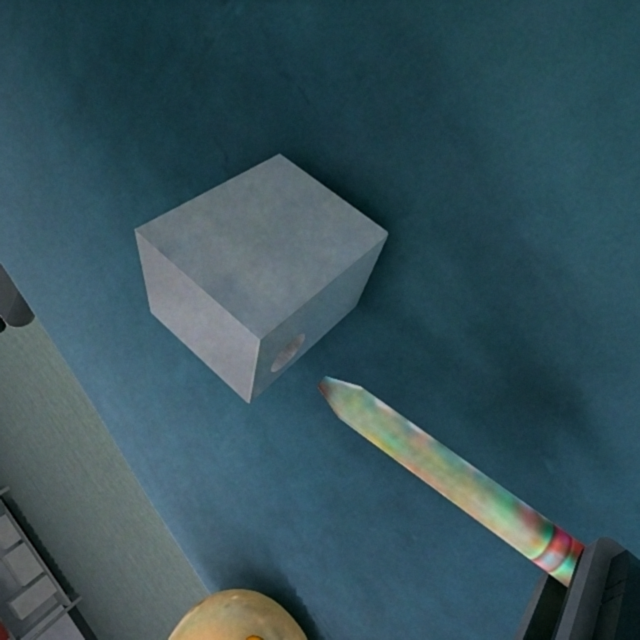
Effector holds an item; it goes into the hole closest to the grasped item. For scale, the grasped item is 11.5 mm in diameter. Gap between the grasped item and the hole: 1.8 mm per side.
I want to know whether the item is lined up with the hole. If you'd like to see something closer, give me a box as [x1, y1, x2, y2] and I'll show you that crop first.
[240, 300, 450, 510]
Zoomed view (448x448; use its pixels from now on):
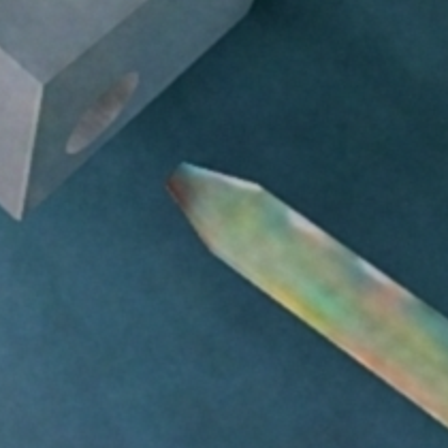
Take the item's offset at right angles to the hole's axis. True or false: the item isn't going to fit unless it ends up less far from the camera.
True
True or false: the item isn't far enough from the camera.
False
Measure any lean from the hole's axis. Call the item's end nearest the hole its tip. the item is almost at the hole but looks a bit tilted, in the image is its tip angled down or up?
its tip is angled down.
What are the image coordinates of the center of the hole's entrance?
(103, 113)
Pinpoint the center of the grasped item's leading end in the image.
(173, 173)
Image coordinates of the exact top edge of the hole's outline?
(138, 73)
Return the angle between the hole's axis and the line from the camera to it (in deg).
76 deg
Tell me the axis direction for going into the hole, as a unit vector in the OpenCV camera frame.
[-0.75, -0.62, 0.24]
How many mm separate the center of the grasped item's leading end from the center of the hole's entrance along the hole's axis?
13 mm
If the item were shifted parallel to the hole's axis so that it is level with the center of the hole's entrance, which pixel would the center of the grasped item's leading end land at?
(109, 117)
